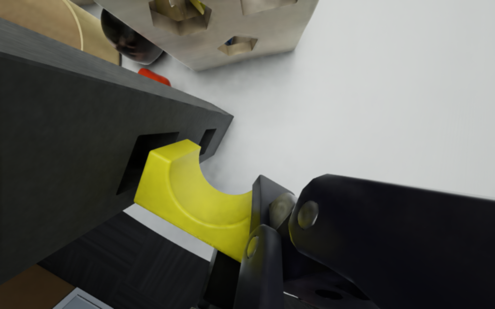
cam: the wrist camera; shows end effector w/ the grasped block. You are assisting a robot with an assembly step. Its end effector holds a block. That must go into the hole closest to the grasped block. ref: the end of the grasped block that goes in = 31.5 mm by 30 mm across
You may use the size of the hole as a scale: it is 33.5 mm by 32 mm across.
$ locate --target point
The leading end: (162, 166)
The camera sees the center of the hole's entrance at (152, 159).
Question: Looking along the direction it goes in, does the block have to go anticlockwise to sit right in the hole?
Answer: No

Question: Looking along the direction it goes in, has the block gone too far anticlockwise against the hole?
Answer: Yes

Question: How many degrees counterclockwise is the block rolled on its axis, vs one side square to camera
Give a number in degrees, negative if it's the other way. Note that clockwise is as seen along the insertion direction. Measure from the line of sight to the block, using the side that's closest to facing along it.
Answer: 35.4

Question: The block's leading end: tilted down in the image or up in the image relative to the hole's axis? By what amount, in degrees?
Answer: 0.2° down

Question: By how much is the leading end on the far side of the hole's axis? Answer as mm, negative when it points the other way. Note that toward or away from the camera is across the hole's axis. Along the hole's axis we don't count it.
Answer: 0.4

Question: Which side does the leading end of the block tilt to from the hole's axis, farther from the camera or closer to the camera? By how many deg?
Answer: 0.8° farther

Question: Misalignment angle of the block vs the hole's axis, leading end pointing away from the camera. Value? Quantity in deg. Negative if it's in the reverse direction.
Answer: 0.8
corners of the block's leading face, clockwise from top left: (148, 149), (187, 137), (171, 177), (130, 203)
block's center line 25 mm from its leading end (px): (204, 189)
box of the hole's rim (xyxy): [113, 131, 180, 197]
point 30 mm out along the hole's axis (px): (201, 188)
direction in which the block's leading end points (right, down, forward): [-0.87, -0.49, 0.01]
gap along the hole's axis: 6.4 mm
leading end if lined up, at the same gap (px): (163, 165)
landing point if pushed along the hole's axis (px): (152, 160)
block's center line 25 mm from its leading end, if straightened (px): (204, 190)
